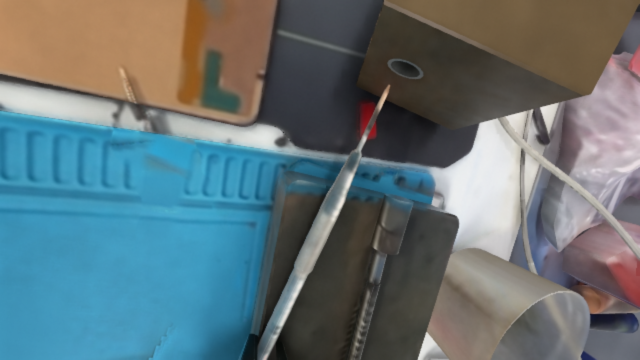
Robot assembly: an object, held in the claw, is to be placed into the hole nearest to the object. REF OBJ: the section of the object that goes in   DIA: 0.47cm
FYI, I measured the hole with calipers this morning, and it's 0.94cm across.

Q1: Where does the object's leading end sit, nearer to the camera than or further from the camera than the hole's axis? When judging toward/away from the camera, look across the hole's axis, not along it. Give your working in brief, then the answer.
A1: Leading end at (389, 84), hole at (405, 69)
Gap along the axis ≈ 4.8 mm
Pushed straight in, it lands at (395, 71)
Its miss has a component of 5.1 px further from the camera
Scale that way ≈ 1.31 px/mm
Offset = 5.1 / 1.31 = 3.9 mm
So: Further
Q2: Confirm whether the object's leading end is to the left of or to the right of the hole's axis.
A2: Left
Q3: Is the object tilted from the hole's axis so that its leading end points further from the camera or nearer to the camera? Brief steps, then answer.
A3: If it were straight, the object would be seen about 71° from end-on
It's seen about 75° from end-on
Its rear end leans 75 - 71 = 4° further from the camera, so its leading end points nearer to the camera
So: Nearer
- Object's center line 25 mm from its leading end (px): (356, 154)
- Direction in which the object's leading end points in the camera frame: [0.41, -0.90, -0.15]
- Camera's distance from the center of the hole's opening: 9.4 cm
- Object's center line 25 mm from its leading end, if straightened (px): (357, 154)
